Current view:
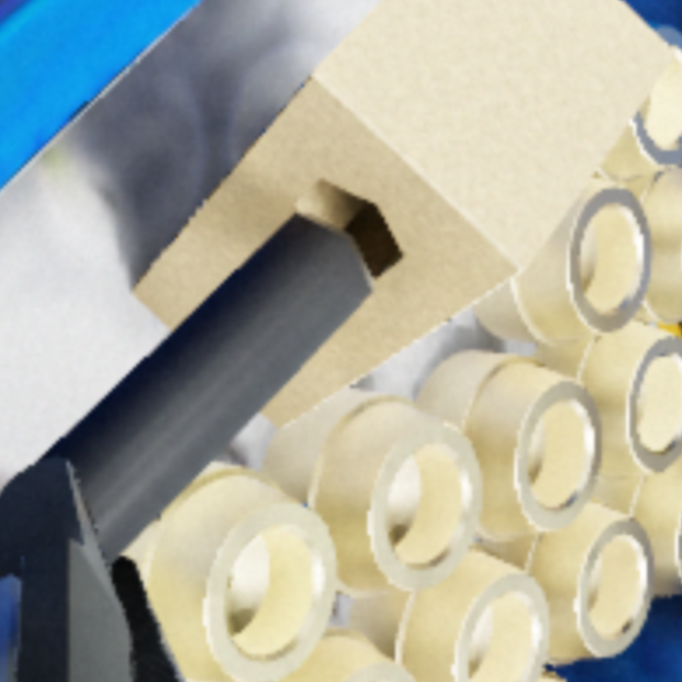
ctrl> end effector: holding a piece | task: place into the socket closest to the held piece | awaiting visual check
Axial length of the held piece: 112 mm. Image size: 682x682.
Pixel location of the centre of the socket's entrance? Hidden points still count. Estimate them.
(349, 229)

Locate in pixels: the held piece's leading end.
(330, 254)

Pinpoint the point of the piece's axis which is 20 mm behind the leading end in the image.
(237, 347)

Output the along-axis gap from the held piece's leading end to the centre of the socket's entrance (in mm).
4.0 mm

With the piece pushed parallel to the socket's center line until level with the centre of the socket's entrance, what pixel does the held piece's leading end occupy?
(346, 235)

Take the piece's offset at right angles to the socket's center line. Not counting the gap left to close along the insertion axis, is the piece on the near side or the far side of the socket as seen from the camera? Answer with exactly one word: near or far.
far

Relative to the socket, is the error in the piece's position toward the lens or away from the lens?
Away from the lens

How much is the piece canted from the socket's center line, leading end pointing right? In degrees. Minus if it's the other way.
4
